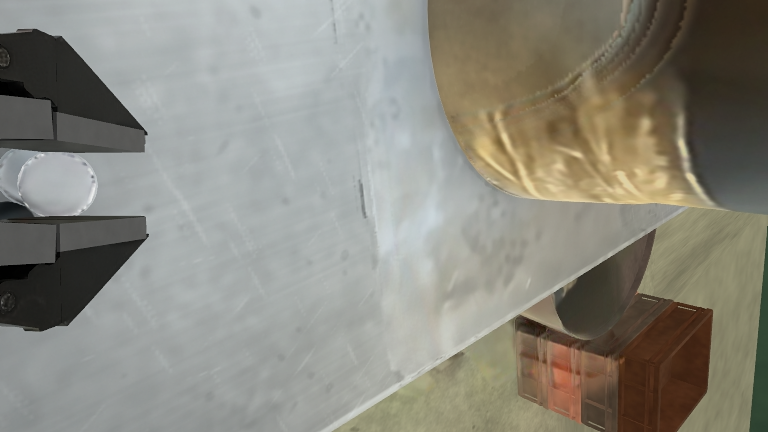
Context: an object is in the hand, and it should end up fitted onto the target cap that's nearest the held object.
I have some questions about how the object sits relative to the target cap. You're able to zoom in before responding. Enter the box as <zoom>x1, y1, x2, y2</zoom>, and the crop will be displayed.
<zoom>0, 100, 160, 260</zoom>
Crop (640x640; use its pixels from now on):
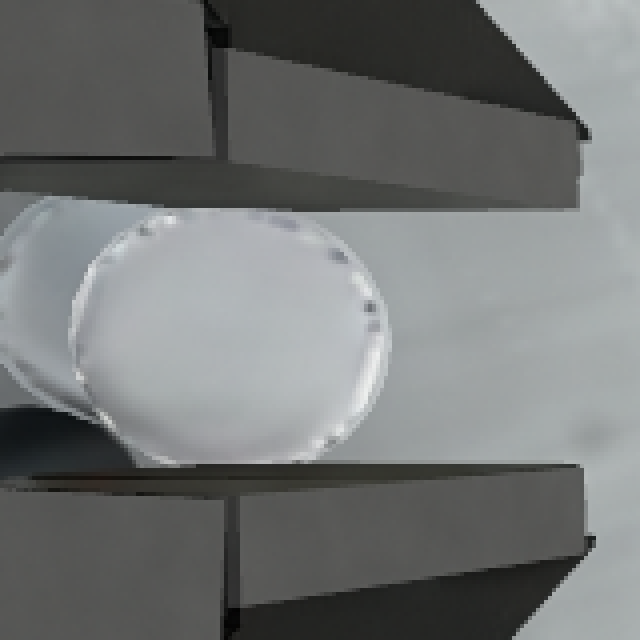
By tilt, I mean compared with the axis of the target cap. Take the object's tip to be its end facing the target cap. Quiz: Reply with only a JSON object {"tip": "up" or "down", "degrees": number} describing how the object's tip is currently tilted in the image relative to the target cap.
{"tip": "down", "degrees": 6}
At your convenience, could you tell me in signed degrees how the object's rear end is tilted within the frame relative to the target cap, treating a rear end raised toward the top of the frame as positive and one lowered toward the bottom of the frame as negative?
+6°
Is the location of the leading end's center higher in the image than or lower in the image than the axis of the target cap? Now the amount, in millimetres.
0 mm
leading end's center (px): [236, 338]
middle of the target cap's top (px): [134, 304]
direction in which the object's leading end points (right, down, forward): [-0.43, -0.08, 0.90]
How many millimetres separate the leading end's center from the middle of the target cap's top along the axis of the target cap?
Can't tell exactly from nearly end-on: probably 21 to 43 mm. A side view would help.
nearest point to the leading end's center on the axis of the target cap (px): [222, 339]
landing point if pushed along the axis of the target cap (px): [146, 303]
